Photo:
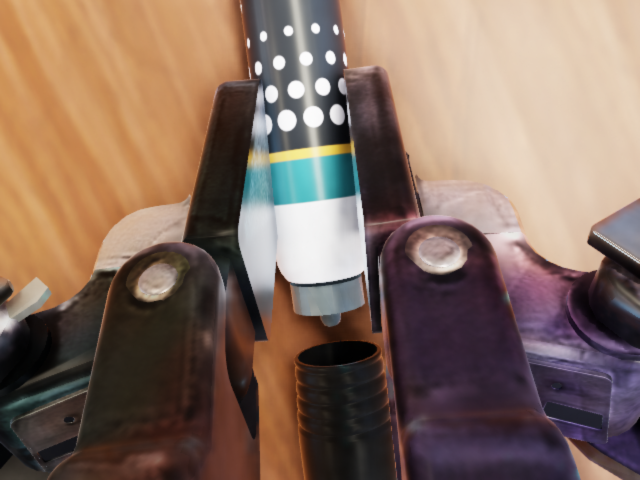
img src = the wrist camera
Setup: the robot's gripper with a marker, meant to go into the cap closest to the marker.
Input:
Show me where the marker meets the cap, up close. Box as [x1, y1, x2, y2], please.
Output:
[140, 80, 500, 440]
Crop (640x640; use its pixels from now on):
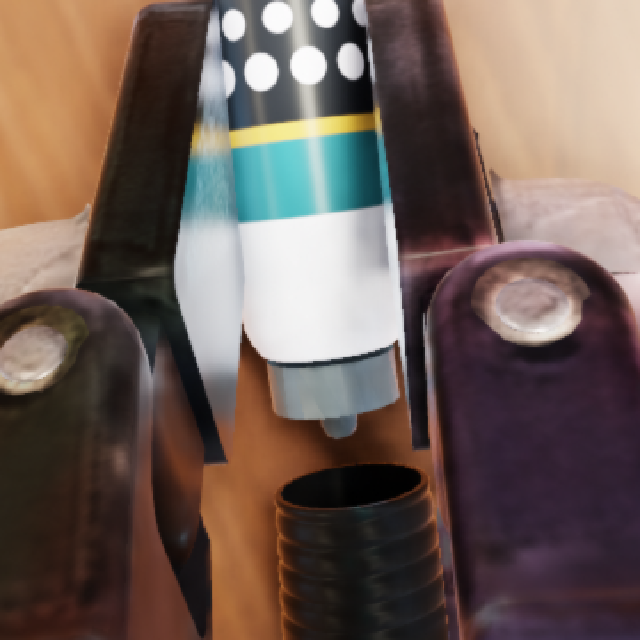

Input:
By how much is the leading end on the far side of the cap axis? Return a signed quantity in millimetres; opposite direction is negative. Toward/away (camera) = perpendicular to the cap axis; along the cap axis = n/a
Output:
1.8

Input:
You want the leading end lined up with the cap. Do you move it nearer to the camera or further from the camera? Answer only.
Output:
nearer

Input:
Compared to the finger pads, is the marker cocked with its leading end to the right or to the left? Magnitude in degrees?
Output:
right, 2 deg
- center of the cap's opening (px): x=351, y=484
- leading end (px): x=341, y=438
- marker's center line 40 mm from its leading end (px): x=288, y=35
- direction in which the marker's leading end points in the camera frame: [0.13, 0.99, 0.11]
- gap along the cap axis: 4.3 mm
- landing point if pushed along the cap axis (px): x=346, y=480
